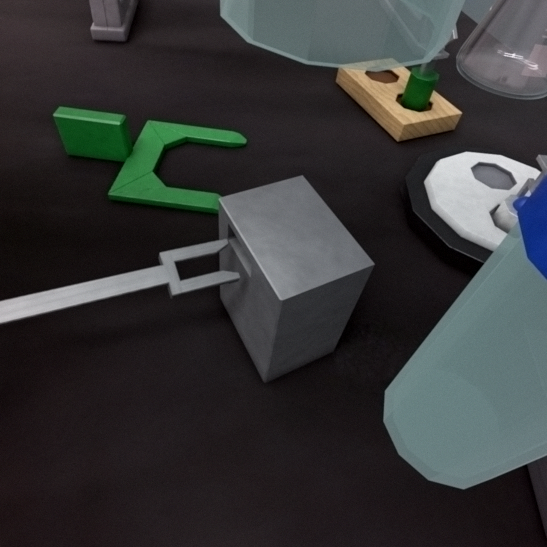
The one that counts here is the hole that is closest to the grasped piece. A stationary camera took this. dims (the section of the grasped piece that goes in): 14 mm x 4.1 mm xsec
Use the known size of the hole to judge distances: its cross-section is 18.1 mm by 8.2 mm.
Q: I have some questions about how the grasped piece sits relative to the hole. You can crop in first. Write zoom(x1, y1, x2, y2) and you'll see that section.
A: zoom(60, 150, 290, 380)
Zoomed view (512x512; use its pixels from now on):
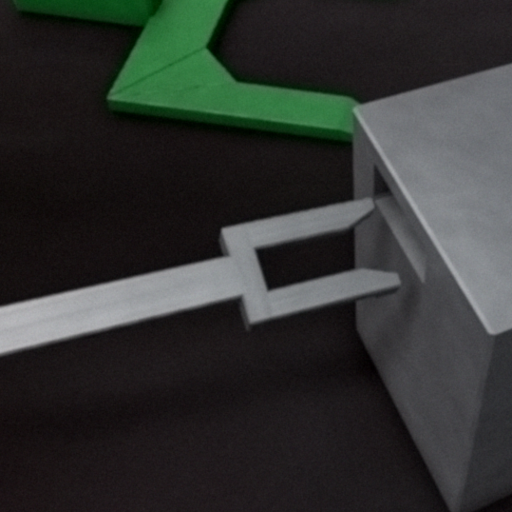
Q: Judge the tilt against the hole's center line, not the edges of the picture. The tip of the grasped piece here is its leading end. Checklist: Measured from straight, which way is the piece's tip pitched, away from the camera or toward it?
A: The tip is pitched 4° away from the camera.
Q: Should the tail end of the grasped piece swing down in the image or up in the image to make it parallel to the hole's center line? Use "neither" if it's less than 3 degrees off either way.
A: Down
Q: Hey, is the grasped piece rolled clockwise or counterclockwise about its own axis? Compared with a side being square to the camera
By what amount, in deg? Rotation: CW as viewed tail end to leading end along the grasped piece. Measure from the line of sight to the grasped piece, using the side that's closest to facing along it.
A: 16 degrees counterclockwise
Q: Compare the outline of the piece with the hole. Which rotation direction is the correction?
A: Counterclockwise
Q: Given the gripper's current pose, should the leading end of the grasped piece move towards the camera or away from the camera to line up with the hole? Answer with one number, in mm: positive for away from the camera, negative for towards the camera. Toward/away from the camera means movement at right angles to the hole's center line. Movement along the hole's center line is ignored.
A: +0.2
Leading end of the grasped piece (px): (384, 244)
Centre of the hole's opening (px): (398, 222)
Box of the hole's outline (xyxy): [373, 161, 426, 285]
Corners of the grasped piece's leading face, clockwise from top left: (372, 195), (403, 285), (396, 293), (366, 206)
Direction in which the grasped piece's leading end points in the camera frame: [0.88, -0.23, 0.42]
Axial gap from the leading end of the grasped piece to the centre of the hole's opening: 3.2 mm
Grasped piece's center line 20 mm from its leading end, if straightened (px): (250, 289)
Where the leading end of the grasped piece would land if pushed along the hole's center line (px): (404, 238)
